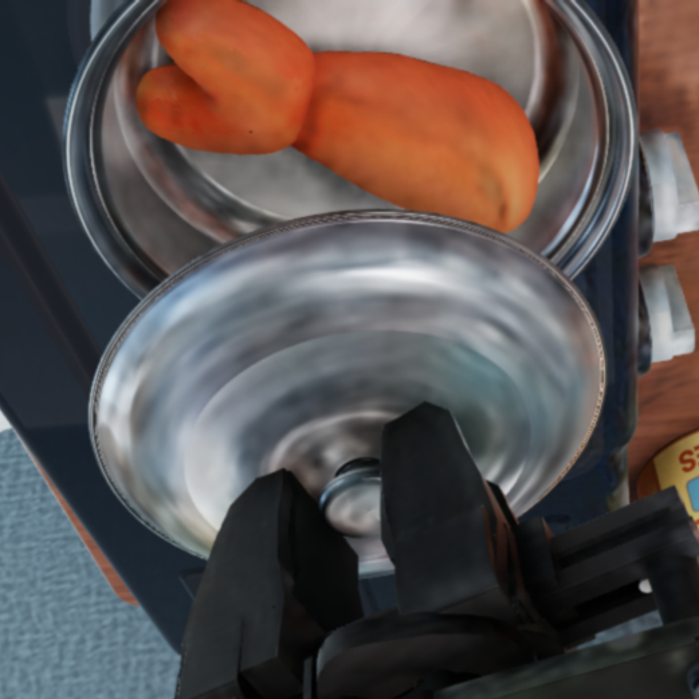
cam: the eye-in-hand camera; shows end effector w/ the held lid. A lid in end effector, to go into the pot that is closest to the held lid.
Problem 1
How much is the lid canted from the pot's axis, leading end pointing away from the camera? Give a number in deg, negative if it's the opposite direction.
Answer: 5.3
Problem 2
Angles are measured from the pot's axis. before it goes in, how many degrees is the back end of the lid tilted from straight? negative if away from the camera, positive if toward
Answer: +5.3°
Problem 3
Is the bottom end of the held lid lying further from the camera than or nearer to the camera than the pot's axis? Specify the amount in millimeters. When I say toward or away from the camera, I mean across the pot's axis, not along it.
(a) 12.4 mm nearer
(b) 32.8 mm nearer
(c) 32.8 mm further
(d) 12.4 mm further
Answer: c
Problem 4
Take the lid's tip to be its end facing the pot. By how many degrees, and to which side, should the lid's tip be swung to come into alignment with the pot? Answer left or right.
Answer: 4.8 degrees, right
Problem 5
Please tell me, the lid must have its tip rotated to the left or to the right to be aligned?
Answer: To the right.
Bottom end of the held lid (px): (351, 413)
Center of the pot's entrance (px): (350, 182)
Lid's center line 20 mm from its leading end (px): (365, 496)
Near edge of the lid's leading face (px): (335, 205)
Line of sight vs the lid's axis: 46.6°
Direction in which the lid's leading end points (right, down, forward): [-0.12, -0.70, 0.70]
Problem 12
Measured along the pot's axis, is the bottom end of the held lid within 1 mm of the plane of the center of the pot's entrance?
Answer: No
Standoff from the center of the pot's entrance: 26.5 mm
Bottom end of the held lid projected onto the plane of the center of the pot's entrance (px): (346, 310)
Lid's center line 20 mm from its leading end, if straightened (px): (356, 504)
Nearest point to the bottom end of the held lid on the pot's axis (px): (357, 289)
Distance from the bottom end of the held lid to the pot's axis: 32.9 mm
